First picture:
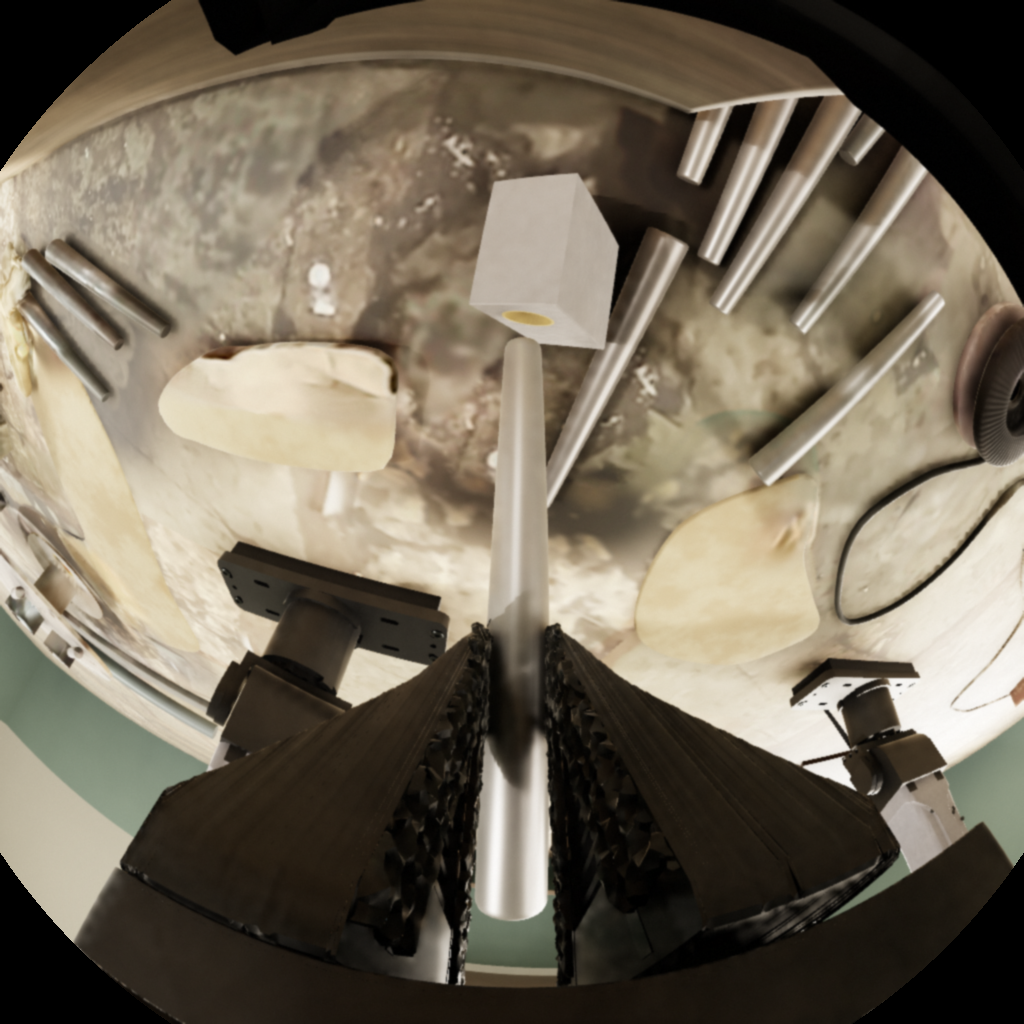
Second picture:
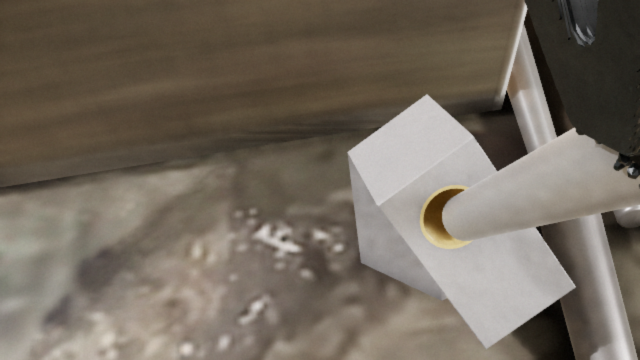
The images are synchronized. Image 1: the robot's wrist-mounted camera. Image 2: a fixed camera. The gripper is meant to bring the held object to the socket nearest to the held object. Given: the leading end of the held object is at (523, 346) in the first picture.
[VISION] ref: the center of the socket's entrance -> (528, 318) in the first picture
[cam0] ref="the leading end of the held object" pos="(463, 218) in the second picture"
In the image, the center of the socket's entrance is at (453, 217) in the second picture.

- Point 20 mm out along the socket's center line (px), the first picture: (517, 382)
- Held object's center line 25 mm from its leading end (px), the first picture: (522, 422)
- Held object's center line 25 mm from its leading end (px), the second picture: (505, 202)
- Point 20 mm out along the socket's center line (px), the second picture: (479, 251)
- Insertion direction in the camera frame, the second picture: [-0.13, -0.32, 0.94]
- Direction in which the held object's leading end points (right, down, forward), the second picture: [-0.16, 0.17, 0.97]
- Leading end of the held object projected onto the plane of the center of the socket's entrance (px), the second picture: (451, 203)
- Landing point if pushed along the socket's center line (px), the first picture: (528, 315)
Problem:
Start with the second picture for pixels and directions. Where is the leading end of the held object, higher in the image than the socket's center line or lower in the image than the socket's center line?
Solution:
Higher
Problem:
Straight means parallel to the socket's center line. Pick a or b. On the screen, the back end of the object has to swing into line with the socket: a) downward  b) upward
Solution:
a
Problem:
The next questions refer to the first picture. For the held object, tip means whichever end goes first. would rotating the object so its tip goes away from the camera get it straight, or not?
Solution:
no
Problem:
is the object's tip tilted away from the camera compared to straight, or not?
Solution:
yes
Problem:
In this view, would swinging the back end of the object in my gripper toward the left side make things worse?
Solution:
No
